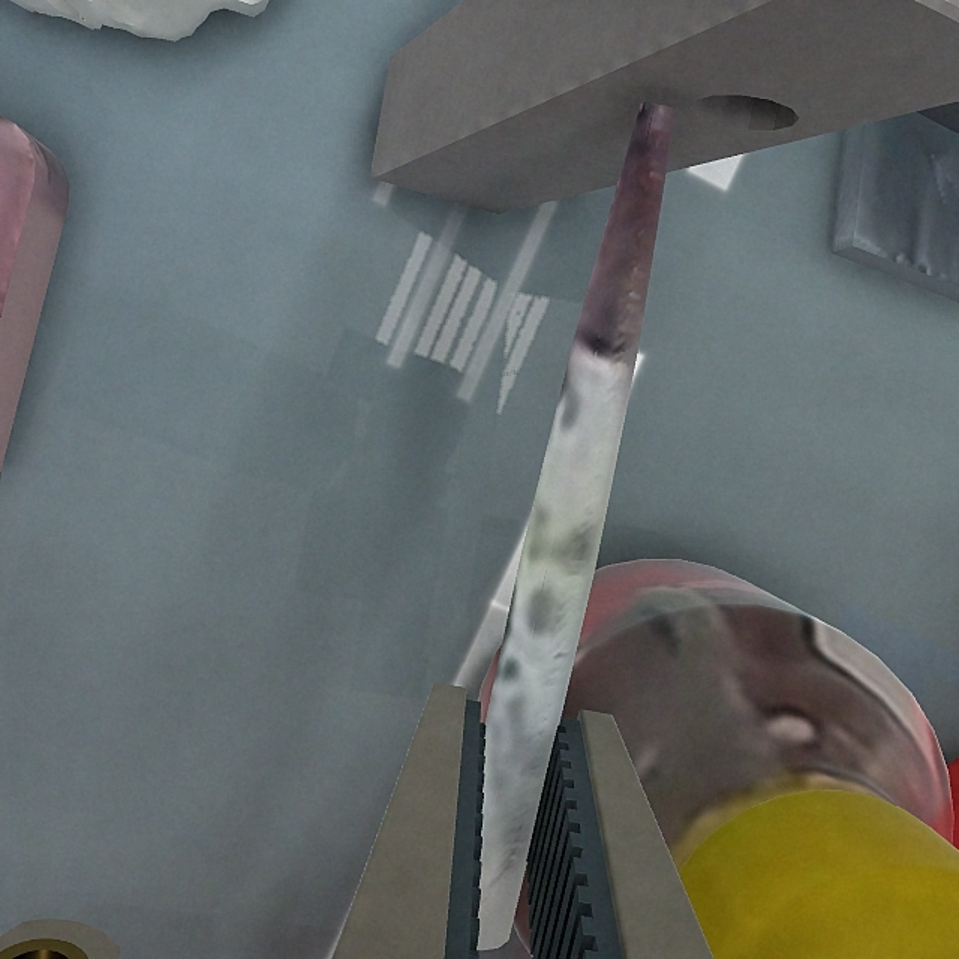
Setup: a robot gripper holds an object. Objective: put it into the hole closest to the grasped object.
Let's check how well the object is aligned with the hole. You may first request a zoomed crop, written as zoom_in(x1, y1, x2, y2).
zoom_in(460, 0, 890, 430)
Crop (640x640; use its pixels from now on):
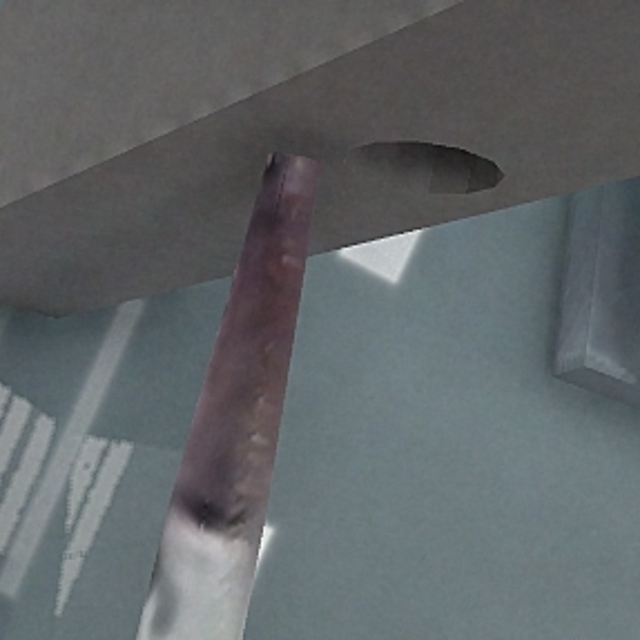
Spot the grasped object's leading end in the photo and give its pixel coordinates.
(294, 159)
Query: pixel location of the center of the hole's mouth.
(423, 168)
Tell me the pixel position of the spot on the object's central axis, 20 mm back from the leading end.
(232, 441)
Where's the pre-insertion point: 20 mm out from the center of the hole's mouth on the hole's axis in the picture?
(368, 446)
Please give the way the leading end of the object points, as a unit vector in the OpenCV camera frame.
[0.19, -0.96, -0.22]
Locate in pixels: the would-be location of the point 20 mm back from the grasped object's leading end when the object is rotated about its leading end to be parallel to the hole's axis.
(241, 440)
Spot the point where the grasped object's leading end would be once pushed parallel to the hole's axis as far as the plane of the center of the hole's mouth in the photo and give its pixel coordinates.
(298, 140)
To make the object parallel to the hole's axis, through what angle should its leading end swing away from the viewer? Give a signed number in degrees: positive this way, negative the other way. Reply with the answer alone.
8
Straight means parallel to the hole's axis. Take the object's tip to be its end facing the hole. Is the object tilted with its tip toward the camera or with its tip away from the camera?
It's tilted 8° with its tip toward the camera.
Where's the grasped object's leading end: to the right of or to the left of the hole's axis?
Left
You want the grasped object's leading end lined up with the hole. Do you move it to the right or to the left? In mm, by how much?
9 mm right
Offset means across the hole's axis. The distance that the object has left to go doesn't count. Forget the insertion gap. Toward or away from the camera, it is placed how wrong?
Too much toward the camera
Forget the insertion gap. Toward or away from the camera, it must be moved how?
Away from the camera
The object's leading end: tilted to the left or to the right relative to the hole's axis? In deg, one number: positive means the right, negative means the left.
2
